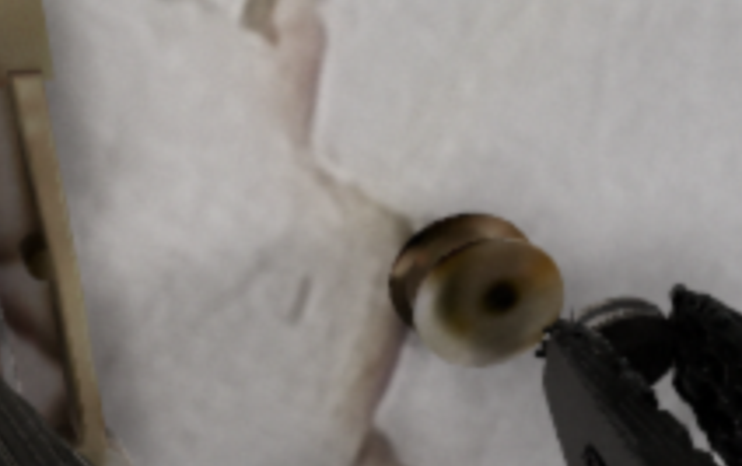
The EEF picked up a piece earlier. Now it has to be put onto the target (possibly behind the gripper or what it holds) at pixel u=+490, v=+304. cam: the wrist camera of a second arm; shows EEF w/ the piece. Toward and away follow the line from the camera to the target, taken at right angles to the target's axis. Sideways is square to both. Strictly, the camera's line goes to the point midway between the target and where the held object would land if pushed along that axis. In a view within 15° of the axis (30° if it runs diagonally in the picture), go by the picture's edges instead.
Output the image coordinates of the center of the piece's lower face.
[605, 338]
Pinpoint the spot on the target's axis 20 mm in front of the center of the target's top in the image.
[568, 381]
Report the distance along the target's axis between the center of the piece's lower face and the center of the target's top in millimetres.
16 mm
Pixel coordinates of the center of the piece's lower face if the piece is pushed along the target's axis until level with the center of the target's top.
[542, 281]
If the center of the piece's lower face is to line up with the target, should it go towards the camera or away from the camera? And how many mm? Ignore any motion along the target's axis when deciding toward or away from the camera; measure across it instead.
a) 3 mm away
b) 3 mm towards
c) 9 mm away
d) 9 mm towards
b
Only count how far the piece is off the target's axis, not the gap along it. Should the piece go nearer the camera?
Yes
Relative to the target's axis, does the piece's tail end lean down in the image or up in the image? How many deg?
5° down
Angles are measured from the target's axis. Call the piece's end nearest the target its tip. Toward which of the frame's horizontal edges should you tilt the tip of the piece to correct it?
Toward the bottom edge
